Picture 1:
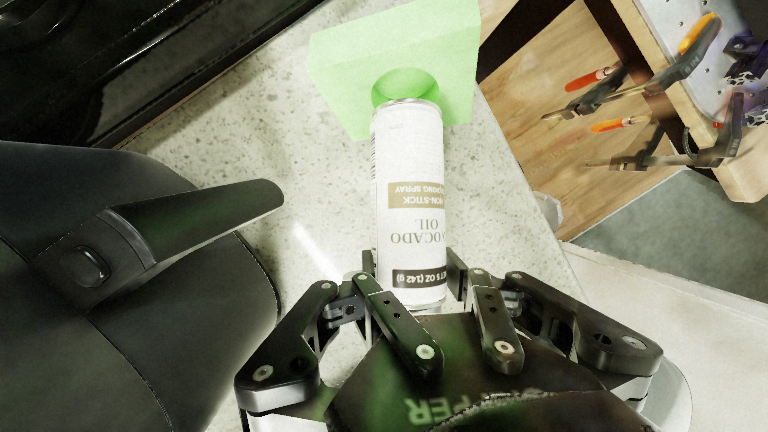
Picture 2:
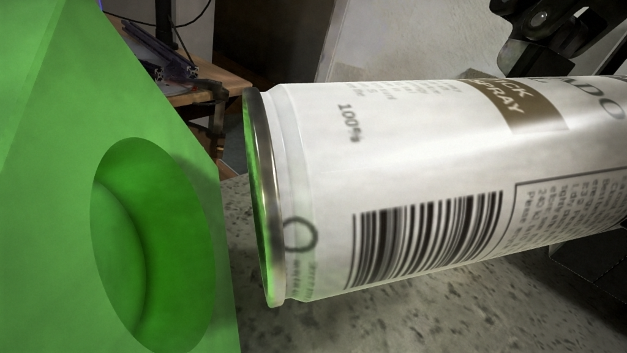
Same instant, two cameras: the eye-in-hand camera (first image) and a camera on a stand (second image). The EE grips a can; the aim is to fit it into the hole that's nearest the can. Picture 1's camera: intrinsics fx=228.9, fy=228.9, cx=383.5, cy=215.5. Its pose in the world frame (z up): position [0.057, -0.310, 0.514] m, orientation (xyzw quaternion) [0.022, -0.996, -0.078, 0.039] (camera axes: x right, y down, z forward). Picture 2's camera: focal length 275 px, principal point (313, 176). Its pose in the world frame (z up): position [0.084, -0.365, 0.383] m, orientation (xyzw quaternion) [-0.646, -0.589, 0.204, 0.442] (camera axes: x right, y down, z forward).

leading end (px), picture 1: (405, 117)
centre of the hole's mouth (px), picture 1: (404, 98)
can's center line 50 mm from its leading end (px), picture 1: (406, 185)
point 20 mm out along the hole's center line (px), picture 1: (405, 119)
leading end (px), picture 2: (253, 196)
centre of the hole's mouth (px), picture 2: (173, 237)
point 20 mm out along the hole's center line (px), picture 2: (248, 214)
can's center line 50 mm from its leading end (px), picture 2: (427, 174)
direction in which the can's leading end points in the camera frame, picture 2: [-0.96, 0.11, -0.26]
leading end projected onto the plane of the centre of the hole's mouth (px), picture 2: (159, 224)
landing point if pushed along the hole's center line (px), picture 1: (404, 91)
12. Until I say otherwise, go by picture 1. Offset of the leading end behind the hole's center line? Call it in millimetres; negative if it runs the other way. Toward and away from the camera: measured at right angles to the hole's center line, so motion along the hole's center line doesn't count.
-6.3
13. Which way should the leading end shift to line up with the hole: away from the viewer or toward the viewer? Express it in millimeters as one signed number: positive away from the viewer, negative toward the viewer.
6.3
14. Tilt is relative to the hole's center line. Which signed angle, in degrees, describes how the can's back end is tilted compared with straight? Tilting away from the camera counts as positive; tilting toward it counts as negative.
+15°
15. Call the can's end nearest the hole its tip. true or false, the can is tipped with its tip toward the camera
true
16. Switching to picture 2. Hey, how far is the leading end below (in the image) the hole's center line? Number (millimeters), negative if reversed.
-4.1
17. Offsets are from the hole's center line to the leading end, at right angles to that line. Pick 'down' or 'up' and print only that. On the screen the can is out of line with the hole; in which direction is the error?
up
